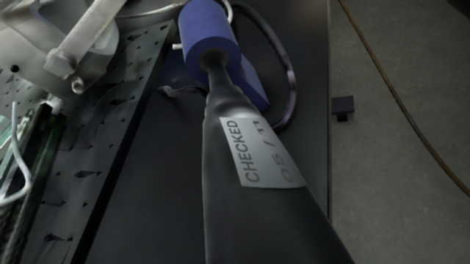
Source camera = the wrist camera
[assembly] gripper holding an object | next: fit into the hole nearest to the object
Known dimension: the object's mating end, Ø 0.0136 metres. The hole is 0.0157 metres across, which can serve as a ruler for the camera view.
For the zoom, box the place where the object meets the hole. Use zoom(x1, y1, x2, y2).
zoom(170, 20, 290, 140)
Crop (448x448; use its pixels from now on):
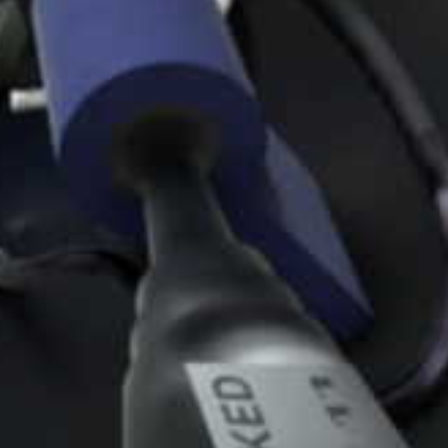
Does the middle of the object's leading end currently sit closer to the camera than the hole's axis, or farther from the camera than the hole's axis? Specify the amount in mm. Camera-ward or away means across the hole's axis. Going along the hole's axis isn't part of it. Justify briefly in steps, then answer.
Leading end at (173, 185), hole at (164, 157)
Gap along the axis ≈ 1.2 mm
Pushed straight in, it lands at (172, 181)
Its miss has a component of 24.7 px farther from the camera
Scale that way ≈ 5.18 px/mm
Offset = 24.7 / 5.18 = 4.8 mm
Answer: Farther, 4.8 mm
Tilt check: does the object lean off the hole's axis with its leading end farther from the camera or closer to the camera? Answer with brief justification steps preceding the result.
If it were straight, the object would be seen about 38° from end-on
It's seen about 33° from end-on
Its back end leans 38 - 33 = 5° closer to the camera, so its leading end points farther from the camera
Answer: Farther
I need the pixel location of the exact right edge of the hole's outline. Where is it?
(212, 144)
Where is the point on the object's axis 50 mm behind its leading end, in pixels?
(237, 397)
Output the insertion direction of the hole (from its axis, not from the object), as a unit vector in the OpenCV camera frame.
[-0.21, -0.74, 0.63]
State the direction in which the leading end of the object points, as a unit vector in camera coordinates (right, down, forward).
[-0.21, -0.70, 0.69]
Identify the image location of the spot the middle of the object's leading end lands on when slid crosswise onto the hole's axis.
(165, 161)
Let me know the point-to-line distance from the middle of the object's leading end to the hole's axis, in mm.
4.8 mm
